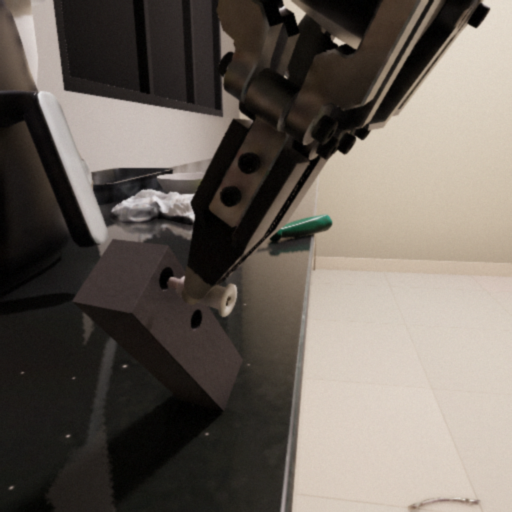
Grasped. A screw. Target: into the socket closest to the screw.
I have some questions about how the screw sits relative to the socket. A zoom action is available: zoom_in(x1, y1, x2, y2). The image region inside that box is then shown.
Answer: zoom_in(140, 240, 260, 360)
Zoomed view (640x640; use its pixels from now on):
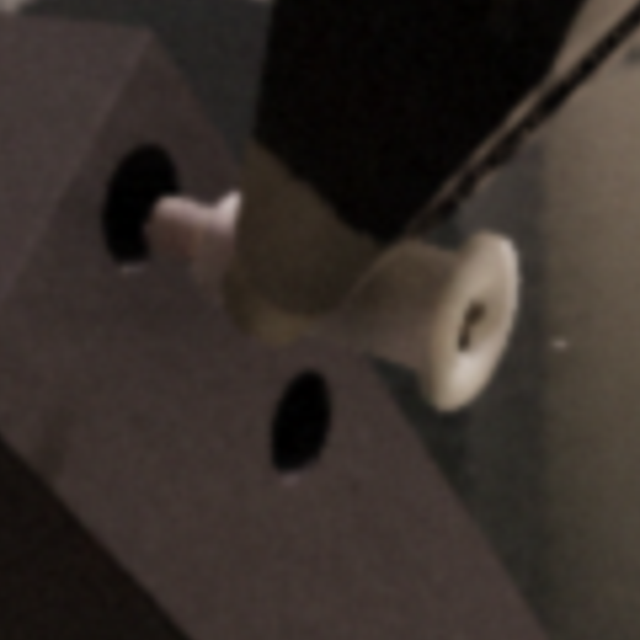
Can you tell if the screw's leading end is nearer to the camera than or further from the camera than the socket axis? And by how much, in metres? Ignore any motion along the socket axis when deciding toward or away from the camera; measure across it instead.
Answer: Nearer, 0.0020 m
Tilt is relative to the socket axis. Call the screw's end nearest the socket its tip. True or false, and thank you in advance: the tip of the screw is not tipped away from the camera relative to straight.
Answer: True
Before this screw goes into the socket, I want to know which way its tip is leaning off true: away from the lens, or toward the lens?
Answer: Toward the lens
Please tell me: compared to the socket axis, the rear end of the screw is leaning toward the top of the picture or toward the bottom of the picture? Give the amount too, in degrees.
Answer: Down, 8 deg
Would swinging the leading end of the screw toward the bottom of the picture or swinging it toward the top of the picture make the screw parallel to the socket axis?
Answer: Down
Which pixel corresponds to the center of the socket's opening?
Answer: (141, 207)
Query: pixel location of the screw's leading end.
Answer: (157, 221)
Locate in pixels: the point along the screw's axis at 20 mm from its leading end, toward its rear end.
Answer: (429, 309)
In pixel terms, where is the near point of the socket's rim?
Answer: (103, 201)
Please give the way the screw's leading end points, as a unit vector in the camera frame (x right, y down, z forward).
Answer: [-0.90, -0.25, 0.35]
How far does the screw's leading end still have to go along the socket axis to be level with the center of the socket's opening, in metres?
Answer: 0.0027 m
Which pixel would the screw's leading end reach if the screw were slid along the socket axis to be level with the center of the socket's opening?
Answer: (122, 216)
